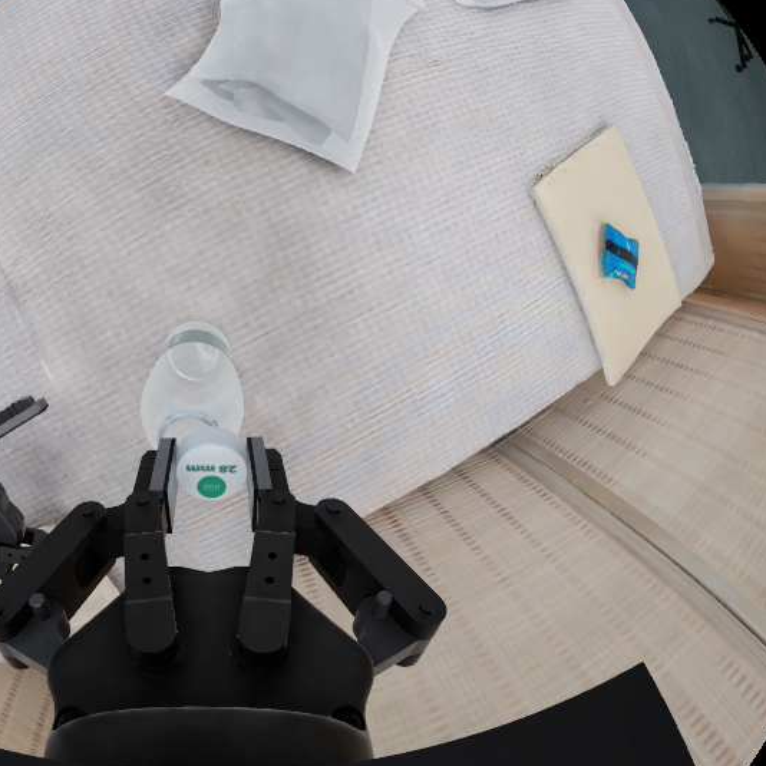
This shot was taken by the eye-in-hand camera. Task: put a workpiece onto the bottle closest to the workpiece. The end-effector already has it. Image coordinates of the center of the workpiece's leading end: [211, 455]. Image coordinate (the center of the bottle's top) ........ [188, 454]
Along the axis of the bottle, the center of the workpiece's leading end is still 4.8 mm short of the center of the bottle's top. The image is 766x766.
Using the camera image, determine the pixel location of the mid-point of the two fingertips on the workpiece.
[211, 463]

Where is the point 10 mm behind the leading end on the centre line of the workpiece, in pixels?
[211, 469]

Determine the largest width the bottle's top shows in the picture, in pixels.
58 px

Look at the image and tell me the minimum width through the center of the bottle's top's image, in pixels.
53 px

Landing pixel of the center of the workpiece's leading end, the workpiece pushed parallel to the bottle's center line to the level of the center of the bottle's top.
[211, 451]

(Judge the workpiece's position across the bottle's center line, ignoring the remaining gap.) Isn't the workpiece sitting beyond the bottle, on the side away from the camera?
No

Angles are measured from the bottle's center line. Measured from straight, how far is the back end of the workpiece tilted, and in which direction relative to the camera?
12°, away from the camera

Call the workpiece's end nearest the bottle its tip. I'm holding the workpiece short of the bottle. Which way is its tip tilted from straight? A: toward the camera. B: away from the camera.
A

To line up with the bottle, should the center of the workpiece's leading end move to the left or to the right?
left

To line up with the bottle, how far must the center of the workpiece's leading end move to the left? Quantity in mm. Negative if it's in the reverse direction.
10
